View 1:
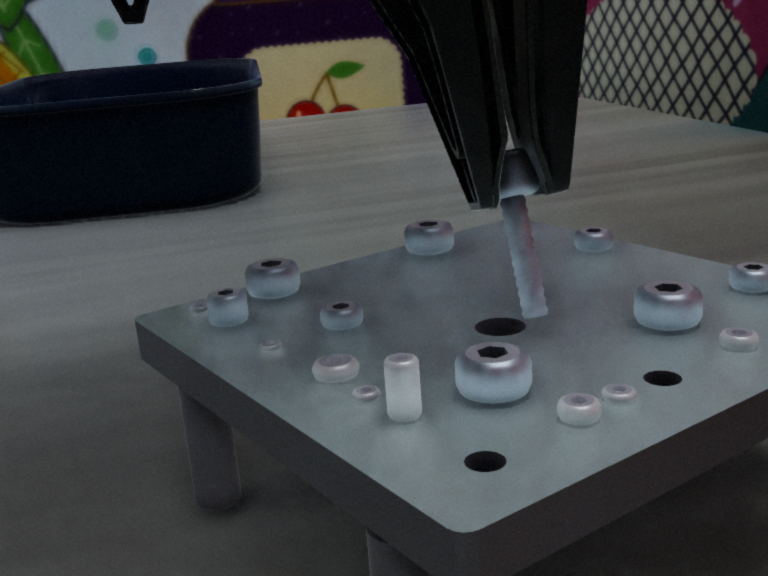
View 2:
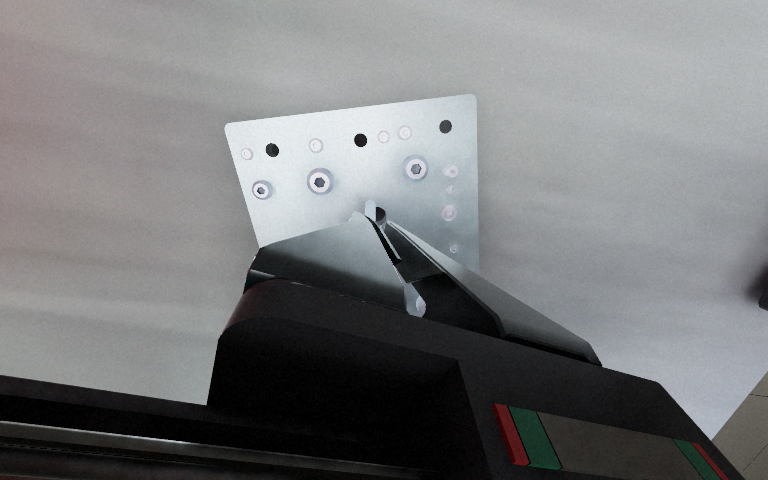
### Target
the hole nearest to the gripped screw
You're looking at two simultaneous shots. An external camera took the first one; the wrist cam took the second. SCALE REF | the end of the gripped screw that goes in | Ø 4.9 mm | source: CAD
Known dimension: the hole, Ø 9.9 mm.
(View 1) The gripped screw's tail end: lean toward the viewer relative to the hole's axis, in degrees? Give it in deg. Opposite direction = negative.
-17

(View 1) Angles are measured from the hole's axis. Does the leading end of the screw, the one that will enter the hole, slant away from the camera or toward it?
toward

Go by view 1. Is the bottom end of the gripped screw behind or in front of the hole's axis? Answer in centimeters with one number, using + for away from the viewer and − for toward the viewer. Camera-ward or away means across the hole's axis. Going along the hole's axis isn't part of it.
-0.4

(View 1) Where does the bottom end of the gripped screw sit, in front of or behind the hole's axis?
In front

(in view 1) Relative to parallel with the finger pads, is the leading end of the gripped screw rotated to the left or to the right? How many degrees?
1° right

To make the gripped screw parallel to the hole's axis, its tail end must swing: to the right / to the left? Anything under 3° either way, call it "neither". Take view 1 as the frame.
Right

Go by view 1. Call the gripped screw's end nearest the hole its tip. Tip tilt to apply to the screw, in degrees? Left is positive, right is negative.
+10°

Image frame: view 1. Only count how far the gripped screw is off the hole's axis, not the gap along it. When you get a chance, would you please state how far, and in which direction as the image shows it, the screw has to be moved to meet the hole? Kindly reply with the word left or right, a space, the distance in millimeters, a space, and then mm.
left 7 mm
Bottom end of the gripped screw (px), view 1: [535, 316]
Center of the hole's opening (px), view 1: [500, 326]
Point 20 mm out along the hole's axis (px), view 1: [496, 227]
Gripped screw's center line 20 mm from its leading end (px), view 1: [515, 212]
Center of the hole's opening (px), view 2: [376, 216]
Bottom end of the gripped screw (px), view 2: [370, 203]
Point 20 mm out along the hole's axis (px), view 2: [378, 228]
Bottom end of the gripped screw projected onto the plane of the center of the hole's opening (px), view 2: [370, 202]
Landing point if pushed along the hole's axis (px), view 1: [536, 333]

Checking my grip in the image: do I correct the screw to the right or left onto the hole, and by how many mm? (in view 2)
Right, 3 mm

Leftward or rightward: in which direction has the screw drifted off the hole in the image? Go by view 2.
Leftward
